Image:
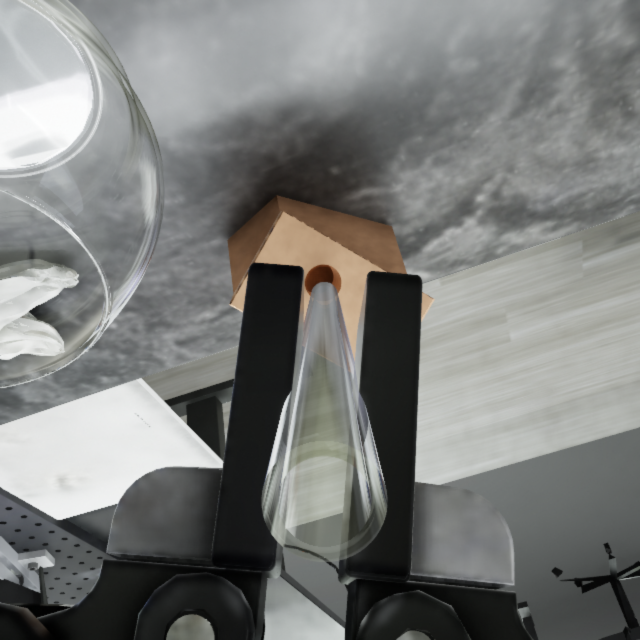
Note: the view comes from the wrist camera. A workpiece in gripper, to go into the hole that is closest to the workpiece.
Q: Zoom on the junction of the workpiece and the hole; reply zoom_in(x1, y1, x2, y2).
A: zoom_in(270, 250, 370, 350)
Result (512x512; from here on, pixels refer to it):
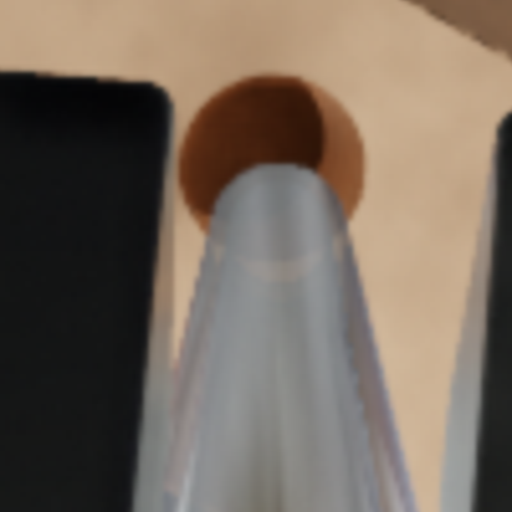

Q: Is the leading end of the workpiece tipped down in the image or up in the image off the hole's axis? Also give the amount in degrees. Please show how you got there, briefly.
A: Leading end at (278, 231)
50 mm back along its center line: (278, 297)
If it were straight, that would be at (351, 314)
The difference has a component of 17.0 px up in the image
At about 16.46 px/mm, that's 17.0 / 16.46 = 1.0 mm
Its back end leans asin(1.0 / 50) = 1° that way, so its leading end points down in the image
Answer: Down, 1°

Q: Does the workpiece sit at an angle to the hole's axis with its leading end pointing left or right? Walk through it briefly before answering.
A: Leading end at (278, 231)
50 mm back along its center line: (278, 297)
If it were straight, that would be at (351, 314)
The difference has a component of 72.7 px left
At about 16.51 px/mm, that's 72.7 / 16.51 = 4.4 mm
Its back end leans asin(4.4 / 50) = 5° that way, so its leading end points right
Answer: Right

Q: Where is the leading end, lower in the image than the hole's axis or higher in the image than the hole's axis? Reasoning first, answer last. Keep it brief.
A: Leading end at (278, 231), hole at (272, 168)
Gap along the axis ≈ 0.6 mm
Pushed straight in, it lands at (277, 230)
Its miss has a component of 62.4 px down in the image
Scale that way ≈ 13.42 px/mm
Offset = 62.4 / 13.42 = 4.6 mm
Answer: Lower

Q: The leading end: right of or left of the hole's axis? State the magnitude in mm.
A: Right, 0.4 mm

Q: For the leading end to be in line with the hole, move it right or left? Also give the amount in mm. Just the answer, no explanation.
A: Left, 0.4 mm

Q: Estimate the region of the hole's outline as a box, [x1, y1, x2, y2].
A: [178, 74, 366, 261]

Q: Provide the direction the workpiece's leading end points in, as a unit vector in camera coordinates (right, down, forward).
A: [0.01, -0.12, 0.99]

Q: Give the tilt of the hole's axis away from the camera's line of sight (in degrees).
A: 7°
